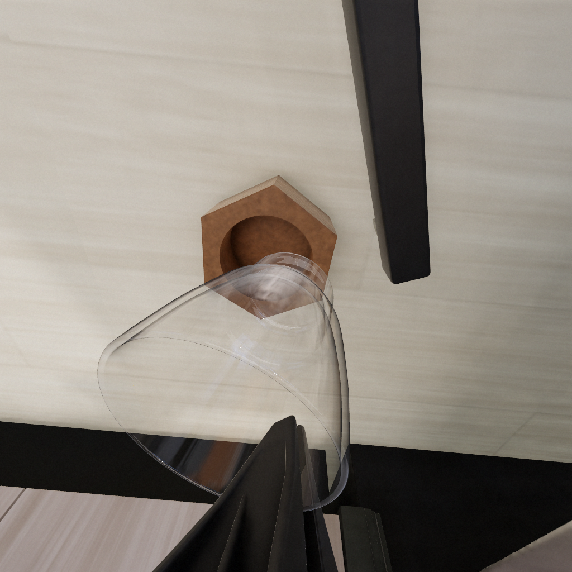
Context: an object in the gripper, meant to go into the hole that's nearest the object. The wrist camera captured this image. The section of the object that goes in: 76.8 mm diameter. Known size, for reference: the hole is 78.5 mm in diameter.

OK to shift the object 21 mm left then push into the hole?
Not yet. Tilt the object's rear end 13° right, pivoting on its leading end. Then make that move, and guide it straight in.
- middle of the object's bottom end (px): x=289, y=293
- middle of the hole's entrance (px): x=266, y=262
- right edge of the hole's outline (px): x=312, y=269
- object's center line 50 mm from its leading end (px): x=264, y=339
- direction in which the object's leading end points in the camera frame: [0.27, -0.47, 0.84]
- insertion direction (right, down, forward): [0.04, -0.51, 0.86]
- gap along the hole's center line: 41 mm
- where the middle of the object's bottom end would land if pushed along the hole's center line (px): x=290, y=266
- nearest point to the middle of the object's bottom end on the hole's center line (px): x=259, y=288
